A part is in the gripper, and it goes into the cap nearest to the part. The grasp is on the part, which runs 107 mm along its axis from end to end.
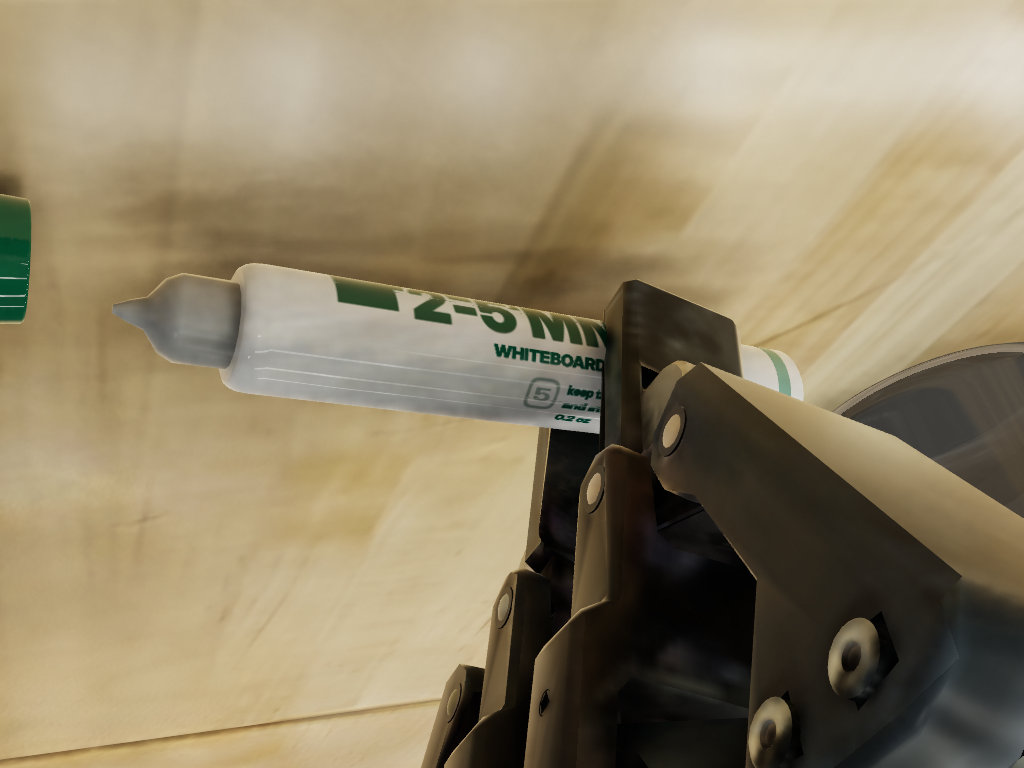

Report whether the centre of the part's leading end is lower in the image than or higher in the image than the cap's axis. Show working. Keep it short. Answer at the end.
Leading end at (112, 308), cap at (26, 261)
Gap along the axis ≈ 10.4 mm
Pushed straight in, it lands at (23, 302)
Its miss has a component of 41.0 px toward the bottom of the picture
Scale that way ≈ 8.2 px/mm
Offset = 41.0 / 8.2 = 5.0 mm
Final answer: Lower
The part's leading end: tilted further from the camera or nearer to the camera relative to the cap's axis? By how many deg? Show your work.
Leading end at (112, 308)
50 mm back along its center line: (468, 358)
If it were straight, that would be at (464, 332)
The difference has a component of 6.8 px nearer to the camera
At about 2.93 px/mm, that's 6.8 / 2.93 = 2.3 mm
Its back end leans asin(2.3 / 50) = 3° that way, so its leading end points further from the camera
Final answer: Further, 3 deg
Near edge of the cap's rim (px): (30, 260)
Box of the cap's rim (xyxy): [21, 205, 31, 318]
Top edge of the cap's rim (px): (28, 204)
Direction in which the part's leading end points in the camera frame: [-0.89, -0.12, -0.44]
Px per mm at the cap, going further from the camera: 0.6
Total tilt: 5 deg
